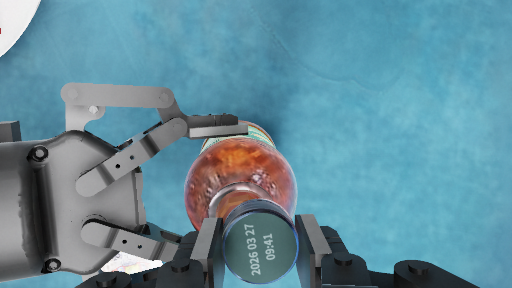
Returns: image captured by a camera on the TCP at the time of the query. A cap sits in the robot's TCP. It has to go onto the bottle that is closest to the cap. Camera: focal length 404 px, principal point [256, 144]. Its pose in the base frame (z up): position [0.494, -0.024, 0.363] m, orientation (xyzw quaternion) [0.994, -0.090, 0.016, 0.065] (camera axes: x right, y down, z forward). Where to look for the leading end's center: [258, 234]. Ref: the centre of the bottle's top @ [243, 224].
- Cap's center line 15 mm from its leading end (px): [260, 247]
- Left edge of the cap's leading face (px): [222, 237]
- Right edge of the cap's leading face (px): [294, 230]
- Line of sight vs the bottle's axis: 19°
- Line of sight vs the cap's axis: 19°
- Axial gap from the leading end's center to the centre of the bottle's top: 2.07 cm
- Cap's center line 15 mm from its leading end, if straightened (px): [260, 248]
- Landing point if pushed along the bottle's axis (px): [256, 217]
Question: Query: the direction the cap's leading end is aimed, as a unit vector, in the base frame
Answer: [0.00, -0.02, -1.00]
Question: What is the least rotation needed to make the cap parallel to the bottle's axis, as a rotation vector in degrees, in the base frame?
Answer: [1, 0, 0]
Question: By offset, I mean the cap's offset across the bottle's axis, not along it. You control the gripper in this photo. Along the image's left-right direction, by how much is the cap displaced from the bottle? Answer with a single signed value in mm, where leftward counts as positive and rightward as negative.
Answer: -6.2 mm
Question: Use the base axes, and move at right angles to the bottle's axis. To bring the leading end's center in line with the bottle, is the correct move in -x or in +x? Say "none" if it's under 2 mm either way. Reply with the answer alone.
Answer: -x
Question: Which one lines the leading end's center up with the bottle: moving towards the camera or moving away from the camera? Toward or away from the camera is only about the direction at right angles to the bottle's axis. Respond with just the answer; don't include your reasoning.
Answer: Away
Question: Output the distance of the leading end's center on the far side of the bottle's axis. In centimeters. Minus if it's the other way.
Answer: -0.26
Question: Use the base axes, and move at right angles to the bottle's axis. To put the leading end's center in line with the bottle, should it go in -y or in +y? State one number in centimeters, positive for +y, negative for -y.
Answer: -0.20
